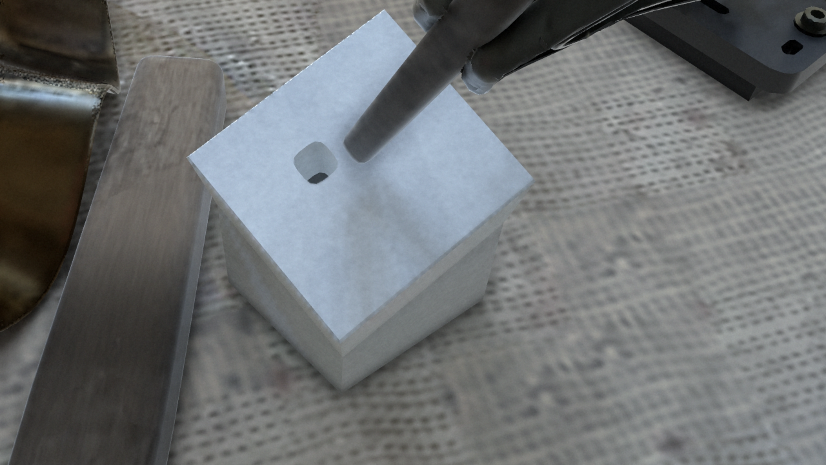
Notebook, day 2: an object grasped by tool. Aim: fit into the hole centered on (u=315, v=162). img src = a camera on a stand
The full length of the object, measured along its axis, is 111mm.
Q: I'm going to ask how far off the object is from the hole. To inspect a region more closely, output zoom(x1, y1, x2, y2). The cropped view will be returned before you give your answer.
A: zoom(210, 20, 460, 270)
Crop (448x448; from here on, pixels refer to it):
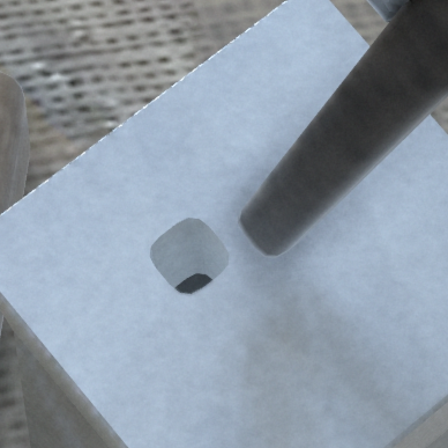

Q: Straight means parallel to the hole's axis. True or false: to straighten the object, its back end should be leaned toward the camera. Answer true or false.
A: false

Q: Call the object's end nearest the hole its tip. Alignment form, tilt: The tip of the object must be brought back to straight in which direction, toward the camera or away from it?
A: The tip must be brought back 5° toward the camera.
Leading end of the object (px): (271, 225)
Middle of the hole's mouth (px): (189, 255)
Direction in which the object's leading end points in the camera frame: [-0.27, 0.13, 0.95]
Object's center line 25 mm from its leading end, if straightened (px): (272, 150)
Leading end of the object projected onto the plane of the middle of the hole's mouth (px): (270, 249)
